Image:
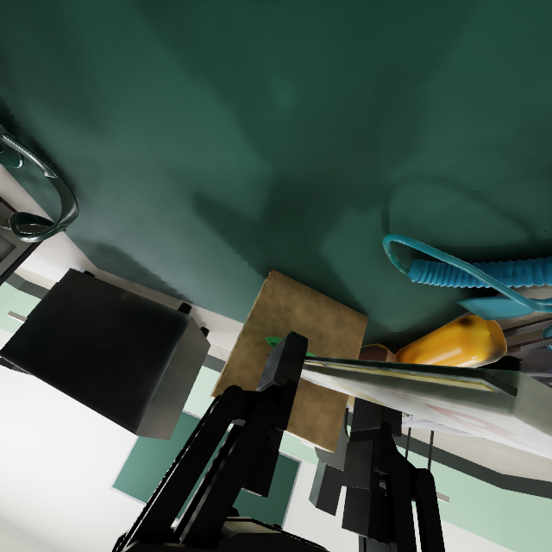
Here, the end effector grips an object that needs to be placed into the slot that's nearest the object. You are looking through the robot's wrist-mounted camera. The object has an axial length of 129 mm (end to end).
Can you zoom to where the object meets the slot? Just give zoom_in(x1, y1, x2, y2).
zoom_in(210, 210, 460, 460)
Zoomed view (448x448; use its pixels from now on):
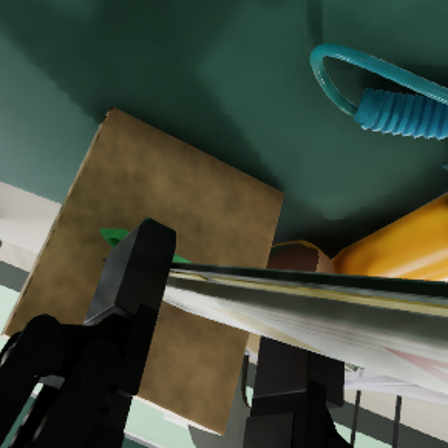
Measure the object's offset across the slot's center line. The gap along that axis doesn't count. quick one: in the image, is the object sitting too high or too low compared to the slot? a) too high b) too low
b
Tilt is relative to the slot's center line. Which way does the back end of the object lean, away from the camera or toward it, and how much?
Toward the camera, 6 degrees.
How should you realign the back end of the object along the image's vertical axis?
Tilt it up
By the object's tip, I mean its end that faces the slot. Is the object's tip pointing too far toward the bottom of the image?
No
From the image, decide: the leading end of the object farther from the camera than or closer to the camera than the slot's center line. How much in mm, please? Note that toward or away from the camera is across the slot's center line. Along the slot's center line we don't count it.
closer, 5 mm
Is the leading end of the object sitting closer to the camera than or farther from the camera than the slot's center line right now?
closer
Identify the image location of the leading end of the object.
x=147, y=281
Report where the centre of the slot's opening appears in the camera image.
x=149, y=254
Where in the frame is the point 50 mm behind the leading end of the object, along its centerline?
x=214, y=295
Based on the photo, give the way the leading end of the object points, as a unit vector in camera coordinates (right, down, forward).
[-0.23, 0.23, 0.94]
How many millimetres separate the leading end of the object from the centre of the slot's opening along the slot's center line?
2 mm
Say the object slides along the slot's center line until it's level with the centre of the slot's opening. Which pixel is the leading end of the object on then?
x=145, y=282
